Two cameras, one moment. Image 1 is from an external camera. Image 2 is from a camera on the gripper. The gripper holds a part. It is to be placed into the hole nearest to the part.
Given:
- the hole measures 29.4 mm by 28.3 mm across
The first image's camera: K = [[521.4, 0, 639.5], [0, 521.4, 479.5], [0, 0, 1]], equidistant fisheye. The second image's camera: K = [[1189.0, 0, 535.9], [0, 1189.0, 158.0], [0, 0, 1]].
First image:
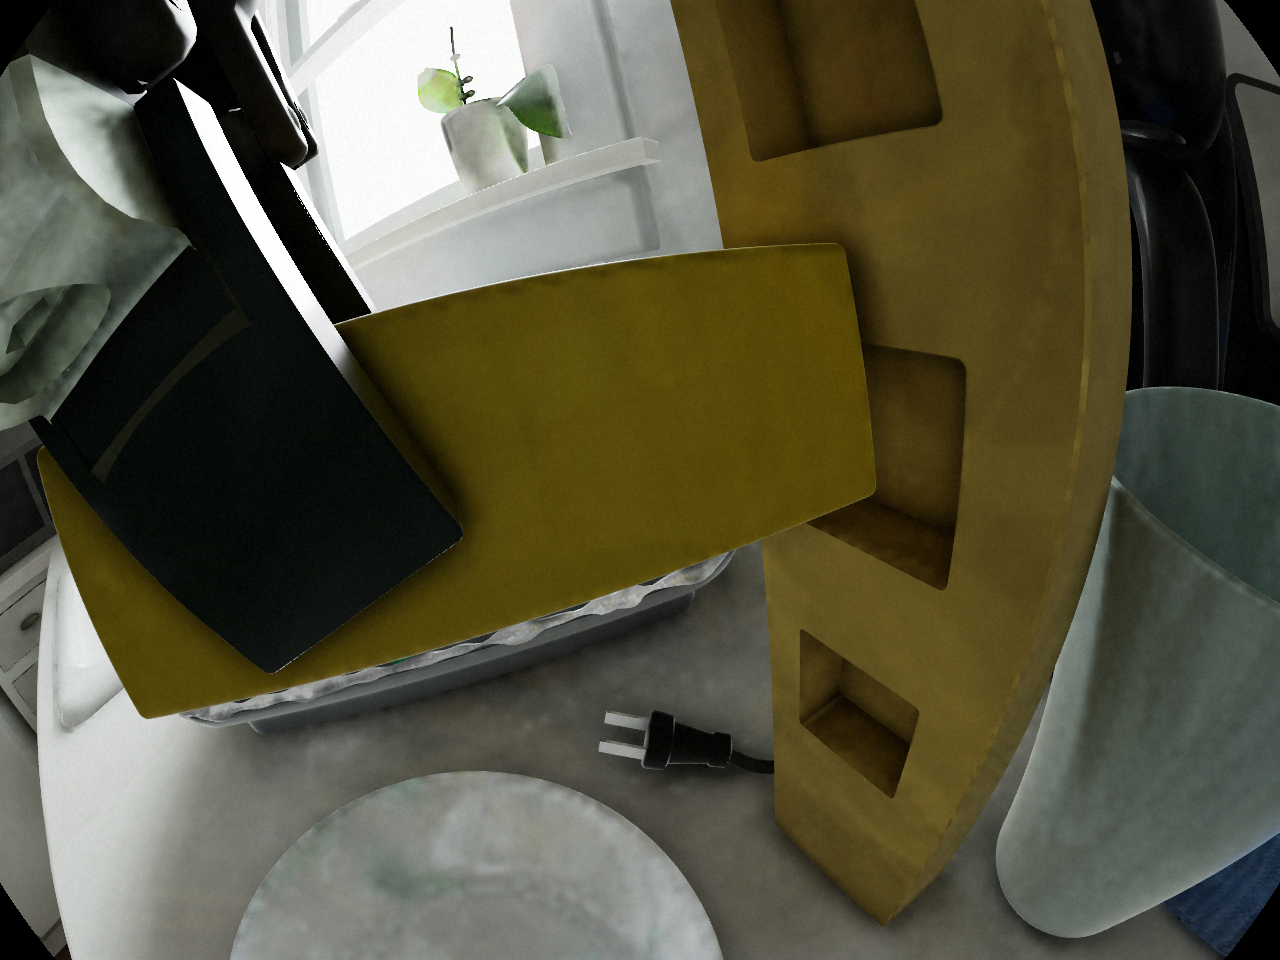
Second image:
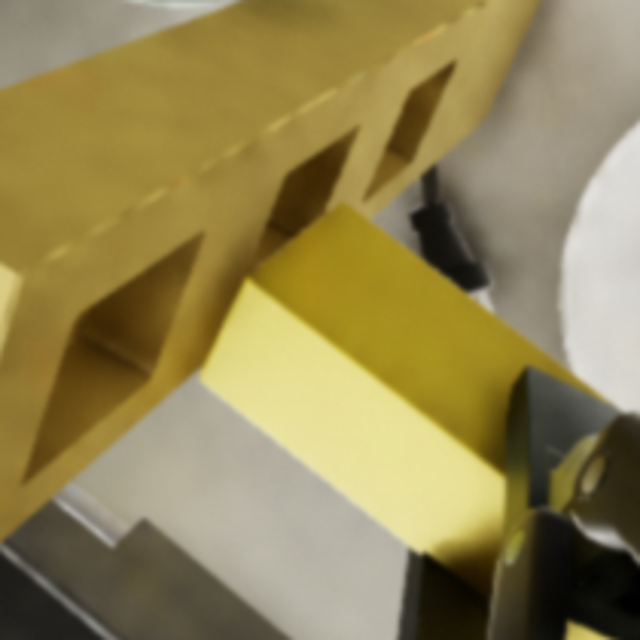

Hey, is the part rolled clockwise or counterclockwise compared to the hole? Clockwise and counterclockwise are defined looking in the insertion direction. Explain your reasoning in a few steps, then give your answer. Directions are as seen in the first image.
Across its leading end, its midline runs from (775, 262) to (808, 475)
Matched to the hole, that would run from (786, 260) to (798, 471)
So it's rolled about 9° counterclockwise
So: Counterclockwise
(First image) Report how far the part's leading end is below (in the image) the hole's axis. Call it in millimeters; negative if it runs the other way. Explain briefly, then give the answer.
Leading end at (794, 370), hole at (865, 456)
Gap along the axis ≈ 3.5 mm
Pushed straight in, it lands at (813, 364)
Its miss has a component of 105.6 px up in the image
Scale that way ≈ 7.81 px/mm
Offset = 105.6 / 7.81 = 13.5 mm
So: -13.5
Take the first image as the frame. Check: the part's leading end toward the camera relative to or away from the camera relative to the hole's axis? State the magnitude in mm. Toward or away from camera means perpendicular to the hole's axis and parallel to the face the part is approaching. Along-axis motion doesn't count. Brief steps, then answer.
The first image: leading end at (794, 370), hole at (865, 456)
The second image: leading end at (270, 286), hole at (298, 214)
Let g be the gap along the axis, d the offset away from the first image's camera, and s the offset downward in the first image
s ≈ -13.5 mm
In the first image it looks 2.6 mm out along the axis: 0.7 g + 0.7 d + 0.1 s = 2.6
In the second image it looks 2.1 mm out along the axis: 0.97 g + 0.21 d + 0.13 s = 2.1
Solving: g = 3.5 mm, d = 2.1 mm
So: 2.1 mm away
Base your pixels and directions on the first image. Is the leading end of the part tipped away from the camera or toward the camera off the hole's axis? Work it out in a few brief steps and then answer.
If it were straight, the part would be seen about 48° from end-on
It's seen about 53° from end-on
Its tail end leans 53 - 48 = 5° away from the camera, so its leading end points toward the camera
So: Toward
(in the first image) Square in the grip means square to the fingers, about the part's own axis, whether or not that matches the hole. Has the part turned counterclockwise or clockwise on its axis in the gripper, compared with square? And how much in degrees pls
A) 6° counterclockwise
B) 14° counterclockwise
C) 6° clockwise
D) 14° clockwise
B
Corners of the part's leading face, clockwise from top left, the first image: (723, 279), (847, 240), (880, 495), (754, 461)
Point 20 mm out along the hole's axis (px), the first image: (747, 519)
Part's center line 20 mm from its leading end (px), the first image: (650, 403)
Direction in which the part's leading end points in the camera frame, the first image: [0.92, -0.27, 0.29]
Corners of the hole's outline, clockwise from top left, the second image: (285, 174), (361, 122), (309, 247), (230, 313)
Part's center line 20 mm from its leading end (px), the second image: (364, 359)
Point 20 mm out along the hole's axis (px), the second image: (398, 270)
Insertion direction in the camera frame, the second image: [-0.87, -0.48, 0.10]
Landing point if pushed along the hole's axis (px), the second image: (253, 276)
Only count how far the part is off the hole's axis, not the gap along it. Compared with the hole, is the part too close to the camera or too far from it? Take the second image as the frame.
Too close
